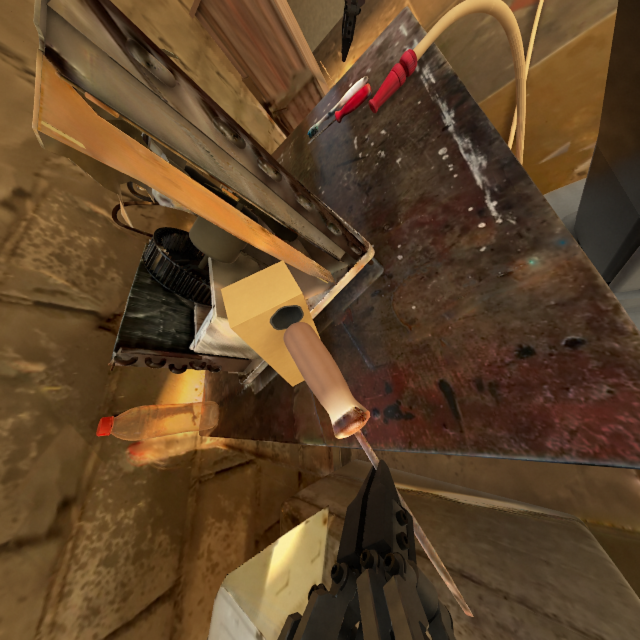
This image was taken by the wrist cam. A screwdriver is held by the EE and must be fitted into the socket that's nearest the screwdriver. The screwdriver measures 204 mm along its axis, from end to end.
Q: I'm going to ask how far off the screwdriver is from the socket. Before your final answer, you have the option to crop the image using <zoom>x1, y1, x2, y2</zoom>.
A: <zoom>220, 230, 410, 420</zoom>
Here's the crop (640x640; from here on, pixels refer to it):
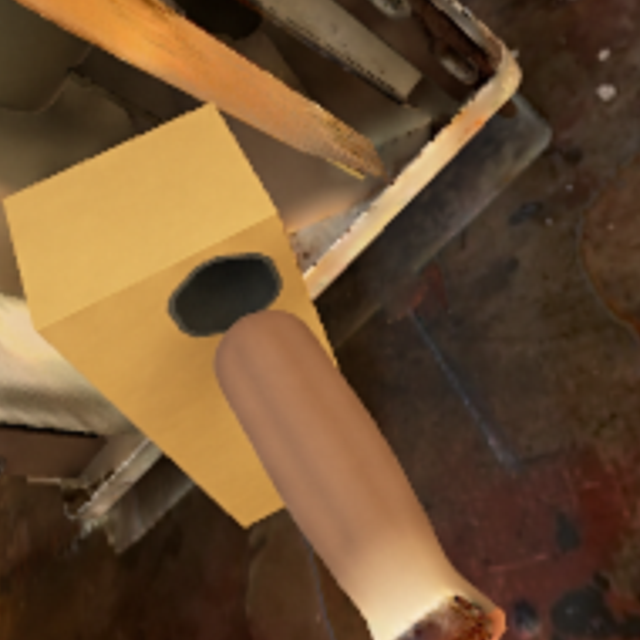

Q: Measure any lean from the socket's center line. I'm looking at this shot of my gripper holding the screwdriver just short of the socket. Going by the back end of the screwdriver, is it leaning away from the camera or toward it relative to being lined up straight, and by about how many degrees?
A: Away from the camera, 6°

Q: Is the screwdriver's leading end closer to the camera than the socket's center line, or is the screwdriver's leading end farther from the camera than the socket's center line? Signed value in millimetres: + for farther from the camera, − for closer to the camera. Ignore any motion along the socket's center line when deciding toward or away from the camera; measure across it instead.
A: -0.7

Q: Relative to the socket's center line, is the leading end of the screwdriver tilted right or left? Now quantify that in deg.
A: Left, 5°

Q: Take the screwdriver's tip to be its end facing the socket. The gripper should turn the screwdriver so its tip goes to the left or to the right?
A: So the tip goes to the right.

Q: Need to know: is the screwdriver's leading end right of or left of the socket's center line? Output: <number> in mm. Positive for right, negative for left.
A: 1.6

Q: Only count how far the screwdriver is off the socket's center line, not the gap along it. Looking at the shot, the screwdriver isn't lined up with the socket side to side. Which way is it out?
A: Right
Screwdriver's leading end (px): (249, 332)
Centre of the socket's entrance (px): (226, 296)
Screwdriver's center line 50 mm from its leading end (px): (337, 474)
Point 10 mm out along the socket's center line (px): (237, 320)
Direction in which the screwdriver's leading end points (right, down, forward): [-0.52, -0.72, 0.47]
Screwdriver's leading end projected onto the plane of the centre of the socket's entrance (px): (231, 293)
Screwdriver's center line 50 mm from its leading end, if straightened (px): (319, 476)
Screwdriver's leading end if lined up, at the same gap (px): (245, 335)
